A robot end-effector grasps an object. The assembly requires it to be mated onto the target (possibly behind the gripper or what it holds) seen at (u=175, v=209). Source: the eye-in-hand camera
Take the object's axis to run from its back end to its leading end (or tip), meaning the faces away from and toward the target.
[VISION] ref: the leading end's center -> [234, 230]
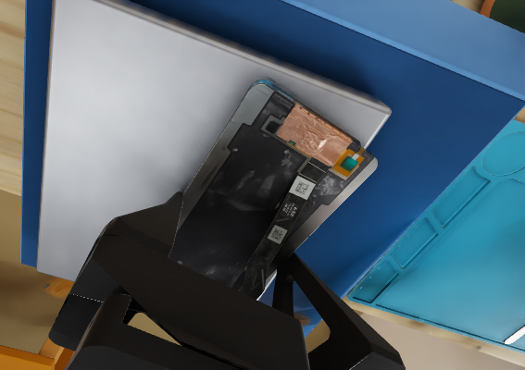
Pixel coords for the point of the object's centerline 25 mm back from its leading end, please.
[232, 261]
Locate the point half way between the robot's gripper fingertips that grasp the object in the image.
[233, 230]
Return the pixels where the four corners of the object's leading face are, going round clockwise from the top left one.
[258, 73], [384, 157], [219, 323], [125, 283]
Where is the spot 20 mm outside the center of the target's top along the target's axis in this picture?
[166, 232]
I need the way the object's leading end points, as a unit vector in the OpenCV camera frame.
[0.05, -0.50, 0.86]
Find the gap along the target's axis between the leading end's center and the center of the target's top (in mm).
3.2 mm
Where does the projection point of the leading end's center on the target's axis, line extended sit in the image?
[174, 213]
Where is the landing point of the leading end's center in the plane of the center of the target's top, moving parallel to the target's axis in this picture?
[234, 226]
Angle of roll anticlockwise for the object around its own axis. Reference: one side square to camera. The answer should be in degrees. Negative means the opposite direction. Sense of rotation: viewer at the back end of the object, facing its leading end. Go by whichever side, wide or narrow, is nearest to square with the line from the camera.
-29
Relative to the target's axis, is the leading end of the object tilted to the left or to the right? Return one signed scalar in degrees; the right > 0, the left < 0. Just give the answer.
-1
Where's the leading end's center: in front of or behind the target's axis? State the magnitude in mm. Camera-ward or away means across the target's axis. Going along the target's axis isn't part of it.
Behind, 2.8 mm
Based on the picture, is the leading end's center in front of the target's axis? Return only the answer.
No
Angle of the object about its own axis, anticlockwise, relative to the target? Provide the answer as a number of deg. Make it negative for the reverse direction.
-10
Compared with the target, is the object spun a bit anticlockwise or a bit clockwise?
clockwise
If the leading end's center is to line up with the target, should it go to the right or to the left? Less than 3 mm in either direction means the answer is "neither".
Left
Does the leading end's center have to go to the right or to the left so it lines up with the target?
Left
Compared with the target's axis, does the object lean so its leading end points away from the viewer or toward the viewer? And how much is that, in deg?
Away, 1 degree
